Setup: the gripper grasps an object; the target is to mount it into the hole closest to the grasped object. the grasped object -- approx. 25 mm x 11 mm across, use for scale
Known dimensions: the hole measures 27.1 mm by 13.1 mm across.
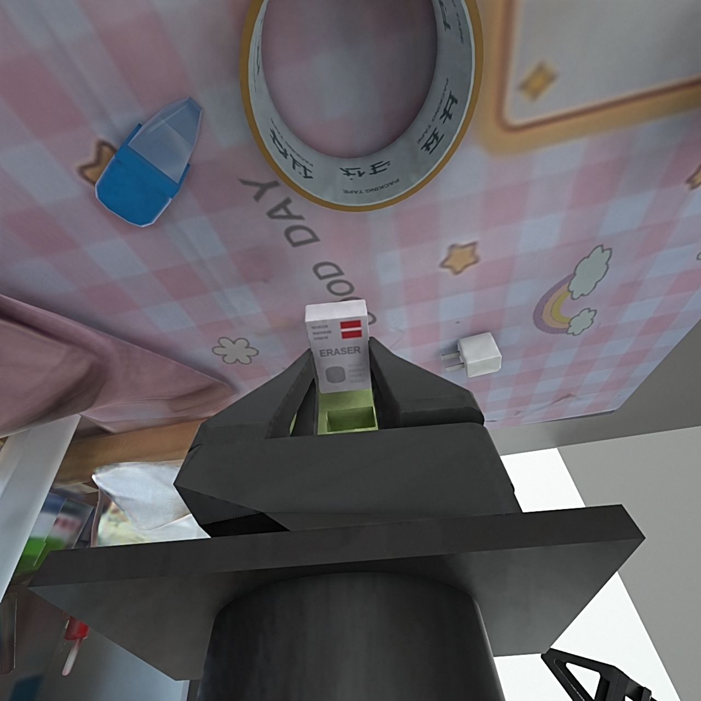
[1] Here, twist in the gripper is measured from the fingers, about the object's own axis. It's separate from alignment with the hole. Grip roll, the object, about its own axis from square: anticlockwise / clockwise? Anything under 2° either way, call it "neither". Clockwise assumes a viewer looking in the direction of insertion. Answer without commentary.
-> neither
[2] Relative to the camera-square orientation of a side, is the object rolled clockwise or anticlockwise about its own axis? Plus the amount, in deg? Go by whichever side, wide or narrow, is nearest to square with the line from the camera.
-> 3° clockwise
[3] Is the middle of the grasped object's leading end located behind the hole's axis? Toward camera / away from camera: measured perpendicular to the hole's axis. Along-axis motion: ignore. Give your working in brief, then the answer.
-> Leading end at (345, 383), hole at (350, 419)
Gap along the axis ≈ 31.9 mm
Pushed straight in, it lands at (350, 413)
Its miss has a component of 5.4 px away from the viewer
Scale that way ≈ 1.59 px/mm
Offset = 5.4 / 1.59 = 3.4 mm
Answer: Yes
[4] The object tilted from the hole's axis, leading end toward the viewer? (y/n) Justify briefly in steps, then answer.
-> If it were straight, the object would be seen about 33° from end-on
It's seen about 40° from end-on
Its tail end leans 40 - 33 = 7° away from the viewer, so its leading end points toward the viewer
Answer: Yes
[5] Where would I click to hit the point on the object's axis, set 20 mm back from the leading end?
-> (341, 354)
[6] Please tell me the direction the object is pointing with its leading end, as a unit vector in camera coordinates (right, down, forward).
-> [0.08, 0.71, 0.70]
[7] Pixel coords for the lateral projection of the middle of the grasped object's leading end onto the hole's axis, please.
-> (346, 388)
